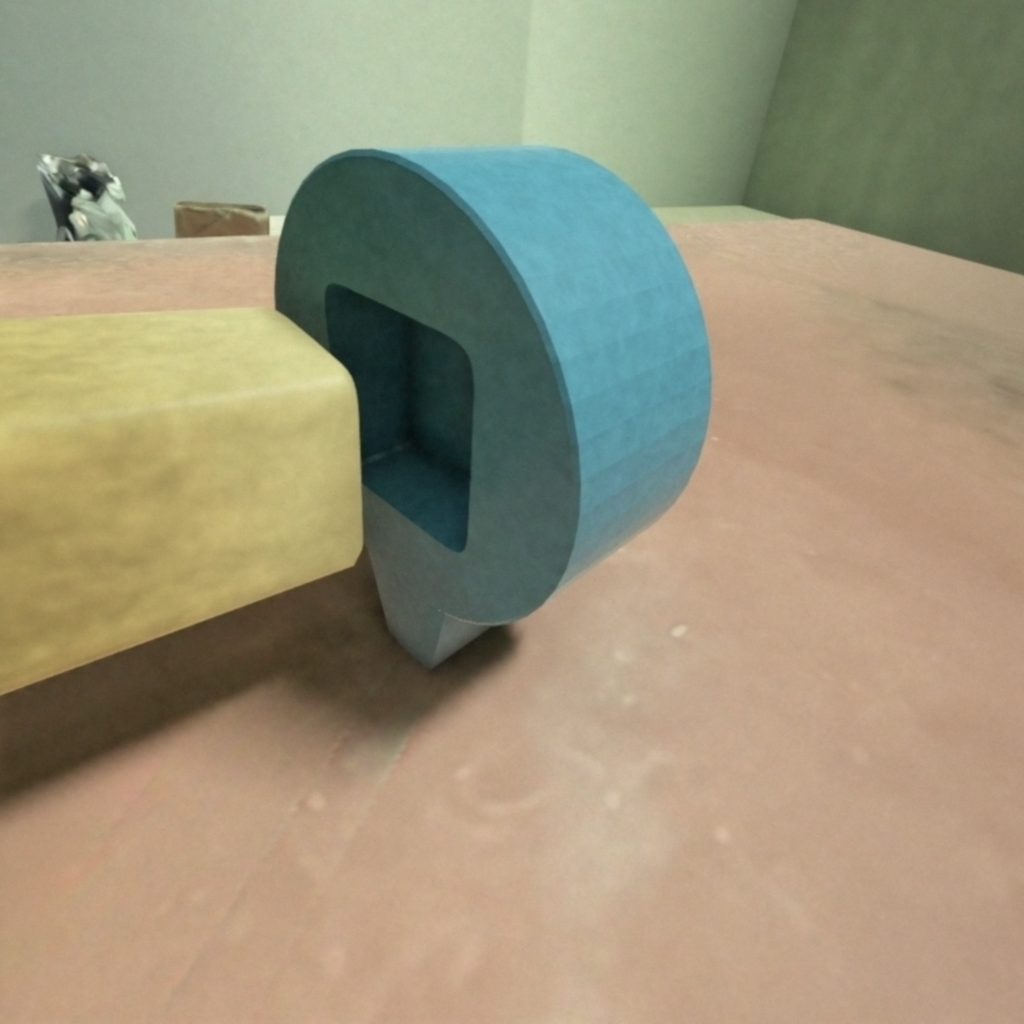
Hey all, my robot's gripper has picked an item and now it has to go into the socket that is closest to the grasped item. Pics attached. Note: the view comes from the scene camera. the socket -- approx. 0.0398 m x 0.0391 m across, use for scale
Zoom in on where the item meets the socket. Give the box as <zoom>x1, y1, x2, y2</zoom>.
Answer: <zoom>0, 100, 610, 710</zoom>
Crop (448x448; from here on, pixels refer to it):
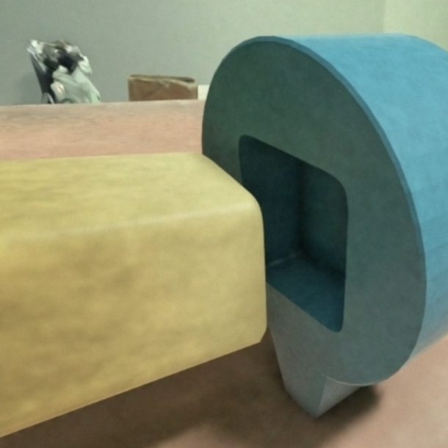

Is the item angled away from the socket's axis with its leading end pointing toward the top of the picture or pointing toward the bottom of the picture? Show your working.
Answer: Leading end at (237, 245)
30 mm back along its center line: (97, 272)
If it were straight, that would be at (106, 290)
The difference has a component of 20.8 px toward the top of the picture
At about 5.03 px/mm, that's 20.8 / 5.03 = 4.1 mm
Its back end leans asin(4.1 / 30) = 8° that way, so its leading end points toward the bottom of the picture
=> Down

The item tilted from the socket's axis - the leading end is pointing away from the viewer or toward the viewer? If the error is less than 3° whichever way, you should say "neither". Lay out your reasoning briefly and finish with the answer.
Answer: If it were straight, the item would be seen about 66° from end-on
It's seen about 72° from end-on
Its back end leans 72 - 66 = 6° away from the viewer, so its leading end points toward the viewer
=> Toward

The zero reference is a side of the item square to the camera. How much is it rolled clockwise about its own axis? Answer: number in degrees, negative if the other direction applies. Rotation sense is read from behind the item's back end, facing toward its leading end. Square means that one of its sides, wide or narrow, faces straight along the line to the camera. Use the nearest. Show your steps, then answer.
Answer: Across its leading end, its midline runs from (231, 171) to (241, 305)
Square to the camera, that would run from (218, 169) to (255, 316)
So it's rolled about 29° clockwise
=> 29

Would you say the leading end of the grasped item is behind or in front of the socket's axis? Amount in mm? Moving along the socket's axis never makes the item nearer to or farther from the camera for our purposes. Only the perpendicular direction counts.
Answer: Behind, 12.0 mm

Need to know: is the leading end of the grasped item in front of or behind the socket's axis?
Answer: Behind

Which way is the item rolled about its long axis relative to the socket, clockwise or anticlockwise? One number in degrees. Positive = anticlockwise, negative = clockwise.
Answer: 1

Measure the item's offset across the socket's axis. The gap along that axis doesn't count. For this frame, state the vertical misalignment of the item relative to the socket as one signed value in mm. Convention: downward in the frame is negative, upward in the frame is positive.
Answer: +2.3 mm

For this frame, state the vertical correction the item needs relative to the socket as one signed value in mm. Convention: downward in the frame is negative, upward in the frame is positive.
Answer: -2.3 mm

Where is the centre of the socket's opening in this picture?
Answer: (290, 236)

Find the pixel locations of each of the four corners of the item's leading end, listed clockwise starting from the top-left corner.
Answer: (204, 149), (266, 200), (270, 342), (217, 275)

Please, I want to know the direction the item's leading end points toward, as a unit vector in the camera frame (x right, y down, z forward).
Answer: [0.80, -0.26, 0.54]

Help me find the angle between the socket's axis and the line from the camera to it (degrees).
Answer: 59°

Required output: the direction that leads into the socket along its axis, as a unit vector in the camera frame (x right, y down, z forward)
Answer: [0.70, -0.39, 0.60]

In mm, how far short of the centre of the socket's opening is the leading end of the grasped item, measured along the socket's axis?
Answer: 7.9 mm

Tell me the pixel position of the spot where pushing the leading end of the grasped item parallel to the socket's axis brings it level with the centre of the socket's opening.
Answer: (264, 235)

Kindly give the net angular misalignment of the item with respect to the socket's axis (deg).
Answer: 10°
